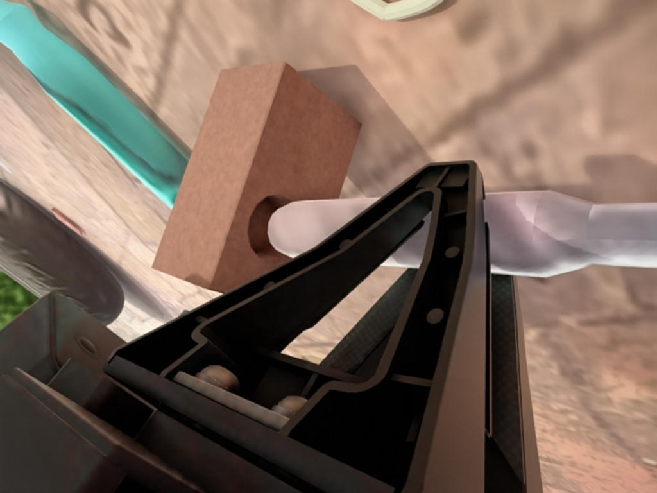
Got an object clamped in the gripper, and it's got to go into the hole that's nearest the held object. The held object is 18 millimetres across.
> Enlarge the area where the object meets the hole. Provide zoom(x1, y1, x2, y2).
zoom(200, 170, 320, 290)
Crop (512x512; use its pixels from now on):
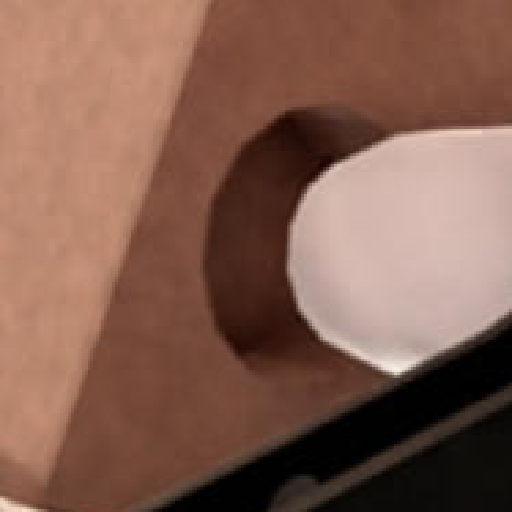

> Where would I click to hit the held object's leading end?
(359, 255)

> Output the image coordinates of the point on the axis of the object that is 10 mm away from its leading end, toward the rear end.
(457, 257)

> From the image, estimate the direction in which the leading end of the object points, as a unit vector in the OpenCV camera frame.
[-0.75, -0.03, 0.66]

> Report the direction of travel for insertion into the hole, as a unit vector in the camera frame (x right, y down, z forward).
[-0.73, -0.16, 0.67]

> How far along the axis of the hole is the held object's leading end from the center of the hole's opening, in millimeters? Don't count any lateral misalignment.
5 mm

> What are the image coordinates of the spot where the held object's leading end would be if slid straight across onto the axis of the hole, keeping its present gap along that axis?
(364, 256)

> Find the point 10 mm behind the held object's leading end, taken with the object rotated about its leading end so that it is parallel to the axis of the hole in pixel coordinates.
(455, 275)

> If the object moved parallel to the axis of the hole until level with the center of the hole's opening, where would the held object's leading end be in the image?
(311, 246)

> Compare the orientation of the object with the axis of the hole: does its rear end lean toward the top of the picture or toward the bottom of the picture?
Up

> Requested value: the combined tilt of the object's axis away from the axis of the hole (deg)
7
